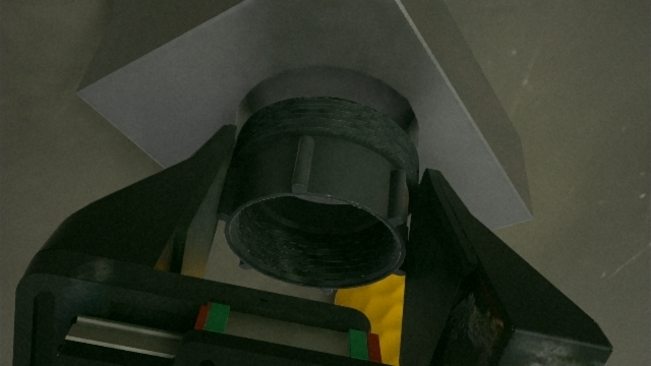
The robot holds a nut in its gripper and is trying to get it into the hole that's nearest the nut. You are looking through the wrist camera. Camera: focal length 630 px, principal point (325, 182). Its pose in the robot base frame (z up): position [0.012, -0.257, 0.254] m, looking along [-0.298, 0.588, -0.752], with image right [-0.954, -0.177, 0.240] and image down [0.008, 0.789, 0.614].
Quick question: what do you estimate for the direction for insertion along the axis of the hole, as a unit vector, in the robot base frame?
[-0.27, -0.24, -0.93]
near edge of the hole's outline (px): (334, 64)
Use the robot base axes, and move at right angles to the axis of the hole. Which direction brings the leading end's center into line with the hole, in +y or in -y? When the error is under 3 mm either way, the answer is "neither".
+y
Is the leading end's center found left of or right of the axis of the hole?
right
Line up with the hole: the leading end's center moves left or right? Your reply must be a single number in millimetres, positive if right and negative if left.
-0.7
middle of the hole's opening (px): (326, 137)
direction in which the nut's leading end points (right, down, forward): [0.12, -0.80, 0.59]
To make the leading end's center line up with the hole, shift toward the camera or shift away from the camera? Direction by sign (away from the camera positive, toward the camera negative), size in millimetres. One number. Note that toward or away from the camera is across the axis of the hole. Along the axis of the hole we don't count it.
5.4
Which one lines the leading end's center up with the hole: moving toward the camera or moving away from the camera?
away
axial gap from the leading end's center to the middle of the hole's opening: 14.2 mm
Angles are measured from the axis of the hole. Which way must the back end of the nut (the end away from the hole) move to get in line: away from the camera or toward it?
Toward it
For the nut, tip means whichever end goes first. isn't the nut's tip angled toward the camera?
yes
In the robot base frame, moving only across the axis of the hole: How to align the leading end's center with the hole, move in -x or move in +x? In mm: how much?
0.2 mm -x
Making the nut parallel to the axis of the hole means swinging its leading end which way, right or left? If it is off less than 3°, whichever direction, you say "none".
none
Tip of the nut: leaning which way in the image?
Right
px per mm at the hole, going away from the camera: 2.1
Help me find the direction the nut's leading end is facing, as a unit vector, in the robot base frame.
[-0.29, -0.30, -0.91]
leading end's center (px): (326, 158)
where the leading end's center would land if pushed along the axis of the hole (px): (329, 126)
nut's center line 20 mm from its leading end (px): (318, 211)
